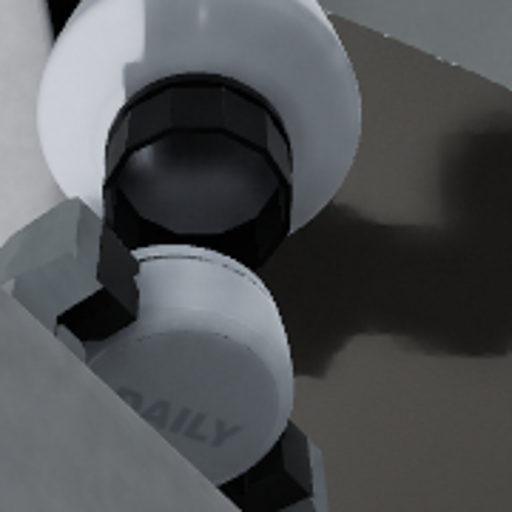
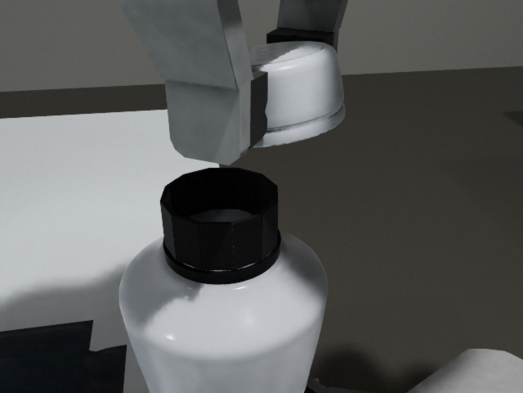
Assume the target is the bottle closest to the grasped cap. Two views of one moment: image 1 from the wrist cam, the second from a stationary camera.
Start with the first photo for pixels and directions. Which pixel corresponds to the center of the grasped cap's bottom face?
(164, 344)
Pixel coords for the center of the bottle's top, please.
(196, 209)
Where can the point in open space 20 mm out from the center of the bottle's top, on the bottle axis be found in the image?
(196, 276)
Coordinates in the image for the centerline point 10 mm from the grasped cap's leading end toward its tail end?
(171, 380)
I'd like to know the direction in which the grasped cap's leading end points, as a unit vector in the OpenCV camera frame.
[-0.06, -0.59, 0.80]
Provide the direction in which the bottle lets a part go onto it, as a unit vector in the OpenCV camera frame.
[0.08, -0.65, 0.75]
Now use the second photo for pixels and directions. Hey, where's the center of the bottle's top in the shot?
(220, 193)
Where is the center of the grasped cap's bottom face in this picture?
(271, 123)
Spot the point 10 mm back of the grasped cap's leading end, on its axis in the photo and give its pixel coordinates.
(266, 87)
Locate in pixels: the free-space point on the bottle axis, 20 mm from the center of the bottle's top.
(216, 128)
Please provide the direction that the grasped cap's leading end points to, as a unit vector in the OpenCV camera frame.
[0.14, 0.90, 0.40]
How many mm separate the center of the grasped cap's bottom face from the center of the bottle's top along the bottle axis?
20.5 mm
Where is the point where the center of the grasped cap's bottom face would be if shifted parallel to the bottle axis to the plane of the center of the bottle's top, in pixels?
(271, 188)
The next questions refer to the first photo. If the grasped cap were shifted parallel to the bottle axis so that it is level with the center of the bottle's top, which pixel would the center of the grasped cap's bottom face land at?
(168, 273)
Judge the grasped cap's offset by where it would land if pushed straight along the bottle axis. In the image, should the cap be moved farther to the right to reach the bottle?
Yes
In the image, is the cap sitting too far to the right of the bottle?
No
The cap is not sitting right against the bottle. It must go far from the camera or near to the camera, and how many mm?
Near to the camera, by 14.3 mm.
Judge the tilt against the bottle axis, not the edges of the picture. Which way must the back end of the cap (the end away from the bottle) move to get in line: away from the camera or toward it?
Away from the camera
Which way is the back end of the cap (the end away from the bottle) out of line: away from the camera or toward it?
Toward it
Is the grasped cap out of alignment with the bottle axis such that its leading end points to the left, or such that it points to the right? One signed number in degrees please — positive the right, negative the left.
-8
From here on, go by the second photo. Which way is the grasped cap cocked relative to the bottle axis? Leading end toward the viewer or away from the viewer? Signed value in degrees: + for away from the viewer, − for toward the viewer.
-6
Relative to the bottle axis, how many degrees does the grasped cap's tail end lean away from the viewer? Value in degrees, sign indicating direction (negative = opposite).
6
